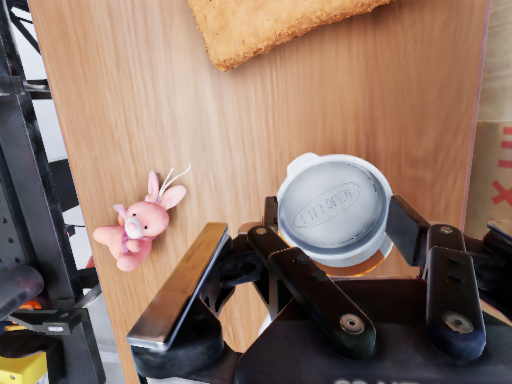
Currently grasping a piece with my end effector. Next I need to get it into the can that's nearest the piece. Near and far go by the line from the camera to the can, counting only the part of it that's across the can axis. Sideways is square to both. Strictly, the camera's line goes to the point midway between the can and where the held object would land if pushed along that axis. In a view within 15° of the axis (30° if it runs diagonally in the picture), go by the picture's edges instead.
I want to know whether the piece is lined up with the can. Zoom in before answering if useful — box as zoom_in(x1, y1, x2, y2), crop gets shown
zoom_in(200, 40, 470, 310)
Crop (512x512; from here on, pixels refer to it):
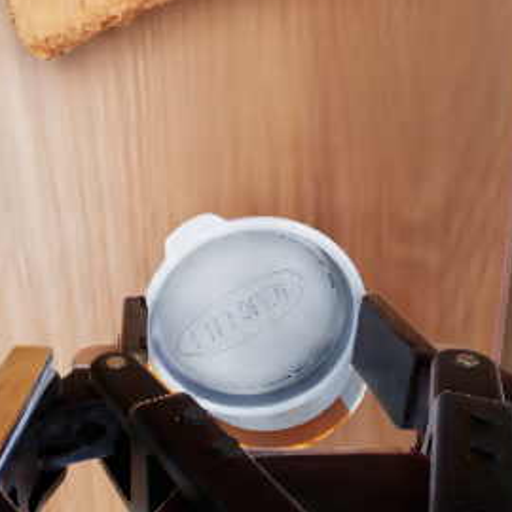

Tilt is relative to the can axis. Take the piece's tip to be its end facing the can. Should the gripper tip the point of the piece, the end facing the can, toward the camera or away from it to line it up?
Away from it

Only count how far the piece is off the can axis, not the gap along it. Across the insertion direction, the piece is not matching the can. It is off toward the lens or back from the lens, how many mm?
Toward the lens, 25.1 mm.
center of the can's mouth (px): (271, 368)
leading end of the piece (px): (245, 312)
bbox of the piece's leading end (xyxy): [150, 220, 344, 392]
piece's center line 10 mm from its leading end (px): (251, 327)
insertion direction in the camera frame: [0.12, -0.27, 0.96]
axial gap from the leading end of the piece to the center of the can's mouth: 8.7 mm
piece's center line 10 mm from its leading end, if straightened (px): (250, 323)
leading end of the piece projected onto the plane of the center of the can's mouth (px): (242, 304)
